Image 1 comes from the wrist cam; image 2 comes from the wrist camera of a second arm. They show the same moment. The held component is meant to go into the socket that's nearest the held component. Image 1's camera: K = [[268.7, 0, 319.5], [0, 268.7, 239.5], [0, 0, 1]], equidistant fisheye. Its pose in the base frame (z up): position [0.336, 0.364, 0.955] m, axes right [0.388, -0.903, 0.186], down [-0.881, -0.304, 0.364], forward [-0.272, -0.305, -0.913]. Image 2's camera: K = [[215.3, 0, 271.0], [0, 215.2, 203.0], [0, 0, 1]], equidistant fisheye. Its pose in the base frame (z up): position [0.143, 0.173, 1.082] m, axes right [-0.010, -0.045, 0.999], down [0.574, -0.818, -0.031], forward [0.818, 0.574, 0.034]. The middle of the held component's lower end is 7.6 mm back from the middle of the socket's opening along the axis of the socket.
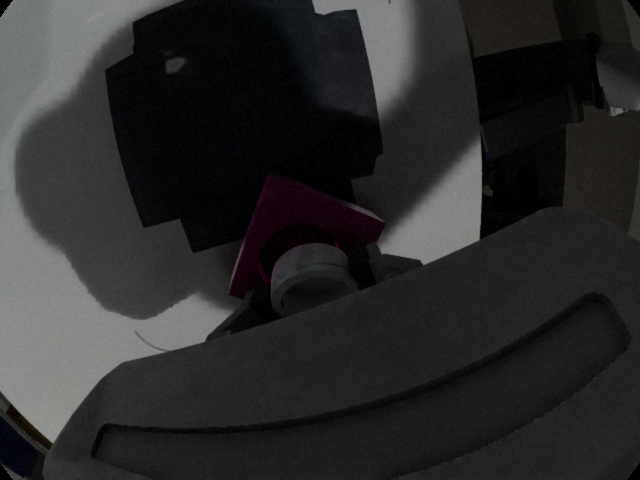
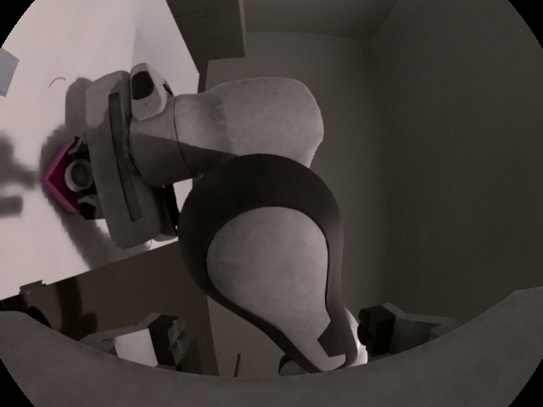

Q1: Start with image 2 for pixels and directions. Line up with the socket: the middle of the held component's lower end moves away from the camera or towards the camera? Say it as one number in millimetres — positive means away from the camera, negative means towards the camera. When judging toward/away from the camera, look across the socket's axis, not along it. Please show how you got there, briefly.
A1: Image 2: leading end at [76, 177], socket at [73, 174]
Image 1: leading end at [311, 269], socket at [300, 263]
Let g be the gap along the axis, d the offset away from image 2's camera, and s the offset downward in image 2
s ≈ 3.9 mm
In image 2 it looks 3.4 mm out along the axis: 0.64 g + 0.77 d - 0.01 s = 3.4
In image 1 it looks 4.4 mm out along the axis: 0.46 g - 0.87 d - 0.18 s = 4.4
Solving: g = 7.6 mm, d = -1.8 mm
Answer: +1.8

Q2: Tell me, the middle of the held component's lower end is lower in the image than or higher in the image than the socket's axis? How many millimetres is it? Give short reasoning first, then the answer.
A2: Leading end at [76, 177], socket at [73, 174]
Gap along the axis ≈ 7.6 mm
Pushed straight in, it lands at [73, 177]
Its miss has a component of 3.0 px down in the image
Scale that way ≈ 0.76 px/mm
Offset = 3.0 / 0.76 = 3.9 mm
Answer: 3.9 mm lower

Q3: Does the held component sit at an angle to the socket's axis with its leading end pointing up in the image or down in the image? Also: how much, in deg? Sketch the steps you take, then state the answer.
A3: Leading end at [76, 177]
10 mm back along its center line: [79, 175]
If it were straight, that would be at [80, 176]
The difference has a component of 1.3 px up in the image
At about 0.79 px/mm, that's 1.3 / 0.79 = 1.6 mm
Its tail end leans asin(1.6 / 10) = 9° that way, so its leading end points down in the image
Answer: 9° down

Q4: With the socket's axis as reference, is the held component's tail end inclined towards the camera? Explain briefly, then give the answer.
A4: If it were straight, the held component would be seen about 41° from end-on
It's seen about 25° from end-on
Its tail end leans 41 - 25 = 16° towards the camera, so its leading end points away from the camera
Answer: yes

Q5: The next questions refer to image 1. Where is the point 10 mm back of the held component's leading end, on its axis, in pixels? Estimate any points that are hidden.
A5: [314, 285]

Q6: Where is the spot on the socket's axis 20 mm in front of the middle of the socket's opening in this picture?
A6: [306, 283]

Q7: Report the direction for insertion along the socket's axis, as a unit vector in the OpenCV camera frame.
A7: [-0.19, -0.36, 0.91]

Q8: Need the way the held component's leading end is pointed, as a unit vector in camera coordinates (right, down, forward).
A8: [-0.14, -0.65, 0.74]

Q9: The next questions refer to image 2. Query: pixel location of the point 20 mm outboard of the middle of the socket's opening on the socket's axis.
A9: [82, 173]

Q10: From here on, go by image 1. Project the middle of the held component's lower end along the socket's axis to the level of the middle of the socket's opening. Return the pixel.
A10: [309, 263]
